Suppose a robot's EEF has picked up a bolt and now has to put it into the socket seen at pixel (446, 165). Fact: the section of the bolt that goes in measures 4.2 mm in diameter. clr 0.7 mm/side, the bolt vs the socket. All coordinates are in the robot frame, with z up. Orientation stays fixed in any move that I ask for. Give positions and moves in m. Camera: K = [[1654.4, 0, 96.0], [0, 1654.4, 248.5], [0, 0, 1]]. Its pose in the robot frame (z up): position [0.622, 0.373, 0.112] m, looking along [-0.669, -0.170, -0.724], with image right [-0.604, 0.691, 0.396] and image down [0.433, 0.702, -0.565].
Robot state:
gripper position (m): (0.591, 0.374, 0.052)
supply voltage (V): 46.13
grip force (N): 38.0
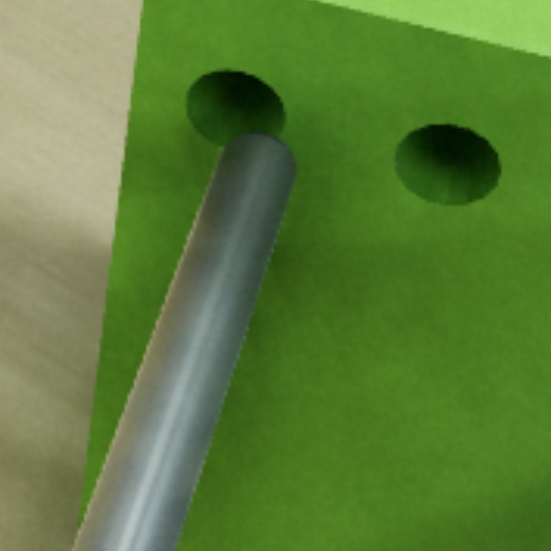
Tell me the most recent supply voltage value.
46.13 V
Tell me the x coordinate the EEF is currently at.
0.591 m
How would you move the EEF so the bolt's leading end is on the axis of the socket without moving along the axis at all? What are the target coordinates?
(0.588, 0.382, 0.056)
